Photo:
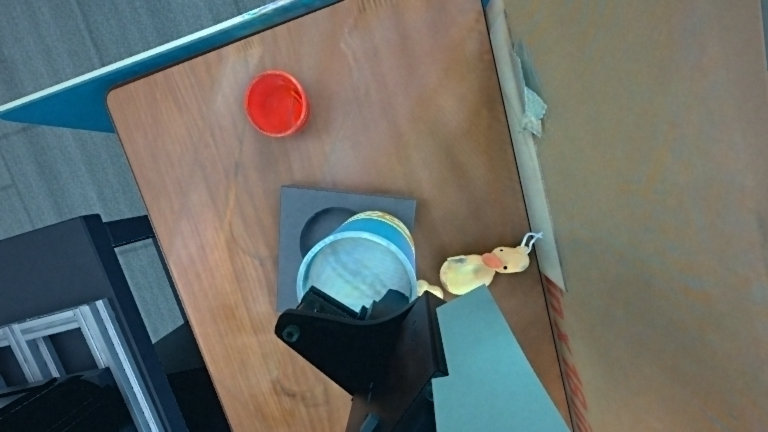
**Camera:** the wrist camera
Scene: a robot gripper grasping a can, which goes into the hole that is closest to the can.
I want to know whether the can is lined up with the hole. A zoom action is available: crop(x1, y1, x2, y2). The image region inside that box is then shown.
crop(240, 100, 490, 350)
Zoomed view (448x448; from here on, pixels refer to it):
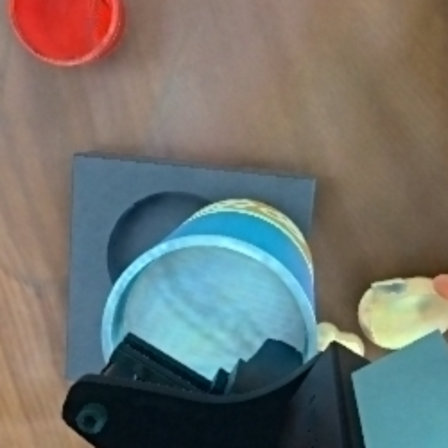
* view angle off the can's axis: 17°
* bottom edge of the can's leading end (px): [240, 339]
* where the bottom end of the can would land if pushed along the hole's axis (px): [241, 267]
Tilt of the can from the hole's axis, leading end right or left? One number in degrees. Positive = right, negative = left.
0
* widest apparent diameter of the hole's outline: 143 px
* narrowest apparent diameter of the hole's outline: 135 px
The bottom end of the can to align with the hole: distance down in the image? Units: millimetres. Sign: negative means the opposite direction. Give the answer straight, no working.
-2
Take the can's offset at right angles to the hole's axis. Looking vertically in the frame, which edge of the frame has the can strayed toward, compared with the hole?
The bottom edge
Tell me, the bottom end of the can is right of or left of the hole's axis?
right
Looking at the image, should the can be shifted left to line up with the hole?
Yes
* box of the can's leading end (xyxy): [168, 199, 312, 339]
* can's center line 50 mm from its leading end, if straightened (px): [222, 310]
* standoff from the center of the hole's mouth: 5 mm
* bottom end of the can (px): [239, 270]
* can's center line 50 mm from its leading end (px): [222, 310]
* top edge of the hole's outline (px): [174, 191]
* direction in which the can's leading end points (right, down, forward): [0.09, -0.16, 0.98]
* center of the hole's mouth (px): [175, 261]
